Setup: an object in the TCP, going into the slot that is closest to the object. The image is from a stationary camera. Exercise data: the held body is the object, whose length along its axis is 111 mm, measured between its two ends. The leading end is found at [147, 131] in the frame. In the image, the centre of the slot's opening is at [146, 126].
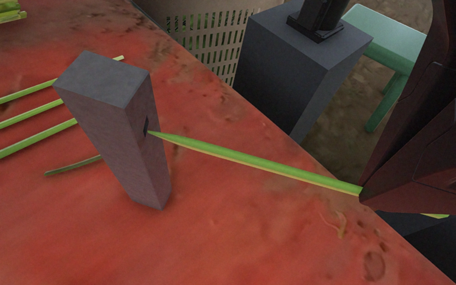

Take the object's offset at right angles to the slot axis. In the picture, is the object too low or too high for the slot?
It's too low in the picture.
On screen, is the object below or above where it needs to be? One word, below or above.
below
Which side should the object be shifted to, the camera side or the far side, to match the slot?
The camera side, 2 mm.
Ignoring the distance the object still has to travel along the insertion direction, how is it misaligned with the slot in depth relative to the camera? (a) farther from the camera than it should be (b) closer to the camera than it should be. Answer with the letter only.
a
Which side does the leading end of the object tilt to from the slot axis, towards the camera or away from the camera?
away
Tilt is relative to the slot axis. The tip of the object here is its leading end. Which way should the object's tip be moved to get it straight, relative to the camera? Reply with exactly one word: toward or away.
toward
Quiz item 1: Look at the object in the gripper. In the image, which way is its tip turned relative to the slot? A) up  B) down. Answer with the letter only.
B
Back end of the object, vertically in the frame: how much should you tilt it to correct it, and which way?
3°, down
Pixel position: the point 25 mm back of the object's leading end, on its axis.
[208, 148]
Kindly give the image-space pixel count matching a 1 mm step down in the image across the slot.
2.6
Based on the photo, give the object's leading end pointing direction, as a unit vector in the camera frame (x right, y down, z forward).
[-0.96, -0.27, 0.10]
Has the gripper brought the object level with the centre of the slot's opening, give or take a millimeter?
yes
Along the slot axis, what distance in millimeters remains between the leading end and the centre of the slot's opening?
0 mm
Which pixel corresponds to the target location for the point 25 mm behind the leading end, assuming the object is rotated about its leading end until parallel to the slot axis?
[208, 151]
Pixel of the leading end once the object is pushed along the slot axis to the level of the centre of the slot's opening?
[146, 131]
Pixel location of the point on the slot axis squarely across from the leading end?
[147, 127]
